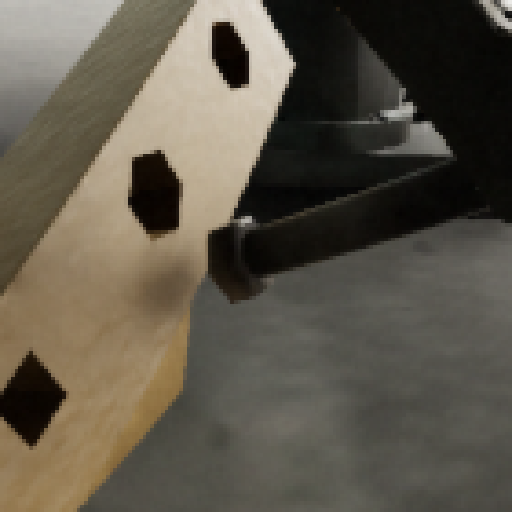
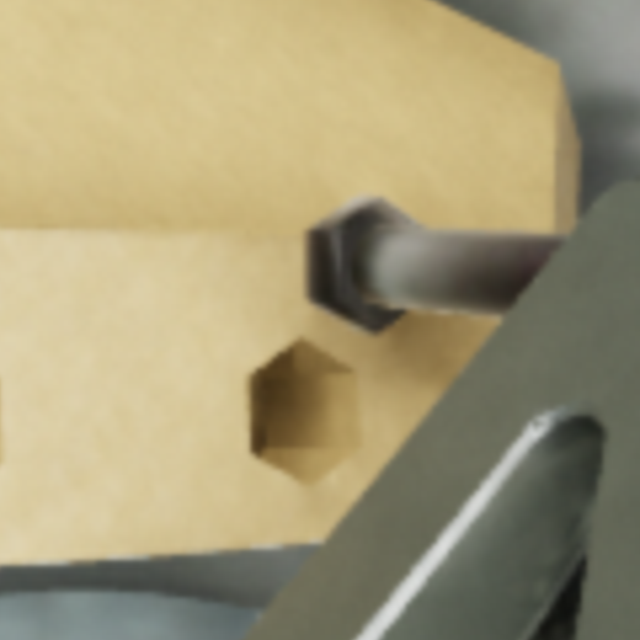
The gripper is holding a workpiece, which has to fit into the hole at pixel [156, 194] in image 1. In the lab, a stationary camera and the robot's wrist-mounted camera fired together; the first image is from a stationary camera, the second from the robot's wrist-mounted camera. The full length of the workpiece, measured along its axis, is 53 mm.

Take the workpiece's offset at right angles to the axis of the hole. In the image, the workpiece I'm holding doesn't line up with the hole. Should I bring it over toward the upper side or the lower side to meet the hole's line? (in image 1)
upper

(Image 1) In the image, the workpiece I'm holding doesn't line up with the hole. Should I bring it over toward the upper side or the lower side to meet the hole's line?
upper

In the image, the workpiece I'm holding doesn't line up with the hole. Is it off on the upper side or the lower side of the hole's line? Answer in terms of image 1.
lower

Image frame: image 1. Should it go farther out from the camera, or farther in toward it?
Farther in toward the camera, 5.4 mm.

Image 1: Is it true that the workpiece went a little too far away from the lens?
Yes

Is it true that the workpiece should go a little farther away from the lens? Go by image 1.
No

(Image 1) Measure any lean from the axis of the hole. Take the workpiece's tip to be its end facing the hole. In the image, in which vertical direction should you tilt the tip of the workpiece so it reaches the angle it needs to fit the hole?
Up

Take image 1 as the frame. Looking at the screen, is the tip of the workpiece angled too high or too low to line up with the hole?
Too low

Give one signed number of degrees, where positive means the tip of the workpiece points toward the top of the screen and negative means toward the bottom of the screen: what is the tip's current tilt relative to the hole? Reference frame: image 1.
-8.3
